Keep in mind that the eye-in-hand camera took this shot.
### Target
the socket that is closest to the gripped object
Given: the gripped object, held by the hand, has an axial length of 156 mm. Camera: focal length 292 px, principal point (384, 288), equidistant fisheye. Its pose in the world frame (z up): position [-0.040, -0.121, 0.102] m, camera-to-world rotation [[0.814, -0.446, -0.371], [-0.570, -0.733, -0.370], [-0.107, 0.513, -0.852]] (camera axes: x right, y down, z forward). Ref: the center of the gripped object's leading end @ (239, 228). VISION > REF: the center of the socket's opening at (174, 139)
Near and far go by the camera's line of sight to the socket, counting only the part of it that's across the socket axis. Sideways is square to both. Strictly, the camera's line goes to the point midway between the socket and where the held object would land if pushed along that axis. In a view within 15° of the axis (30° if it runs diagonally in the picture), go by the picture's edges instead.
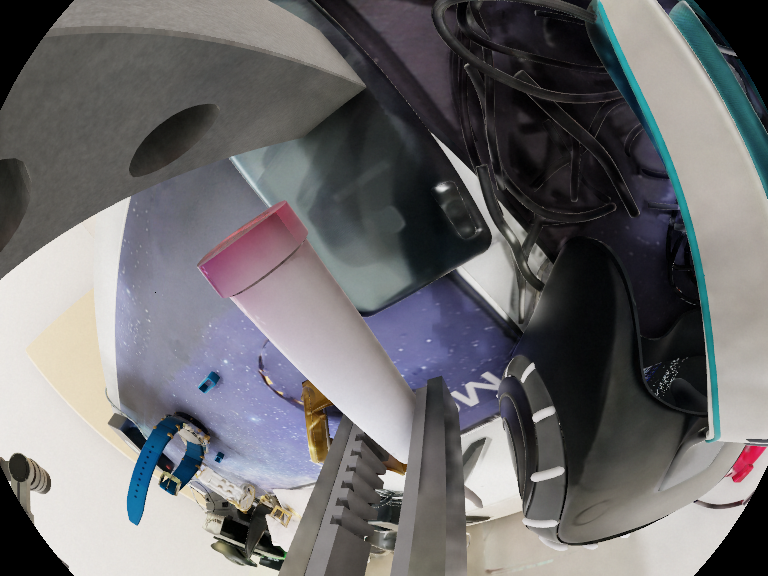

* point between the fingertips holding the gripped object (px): (402, 407)
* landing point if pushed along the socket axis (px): (169, 135)
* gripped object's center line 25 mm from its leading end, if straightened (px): (340, 343)
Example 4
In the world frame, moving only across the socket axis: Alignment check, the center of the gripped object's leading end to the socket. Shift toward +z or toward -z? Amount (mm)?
2.3 mm -z
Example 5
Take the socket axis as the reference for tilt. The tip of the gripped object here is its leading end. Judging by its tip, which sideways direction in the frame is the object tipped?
Right
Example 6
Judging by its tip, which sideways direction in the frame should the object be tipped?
Left
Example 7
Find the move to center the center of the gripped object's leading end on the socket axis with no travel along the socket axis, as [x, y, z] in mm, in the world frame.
[-1.5, 0.0, -2.3]
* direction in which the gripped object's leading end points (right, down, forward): [-0.46, -0.76, -0.46]
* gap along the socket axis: 20.0 mm
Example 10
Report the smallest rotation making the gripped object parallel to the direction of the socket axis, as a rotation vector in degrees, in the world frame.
[-3, 0, 8]
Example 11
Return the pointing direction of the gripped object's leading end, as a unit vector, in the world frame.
[0.14, 0.99, 0.05]
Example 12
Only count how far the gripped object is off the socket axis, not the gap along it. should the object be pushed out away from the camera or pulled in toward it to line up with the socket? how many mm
pushed out away from the camera, 2.7 mm
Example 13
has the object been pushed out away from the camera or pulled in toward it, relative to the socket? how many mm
pulled in toward the camera, 2.7 mm
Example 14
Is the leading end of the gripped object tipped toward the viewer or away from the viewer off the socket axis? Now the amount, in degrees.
7° toward
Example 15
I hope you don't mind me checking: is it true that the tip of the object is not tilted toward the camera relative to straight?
No
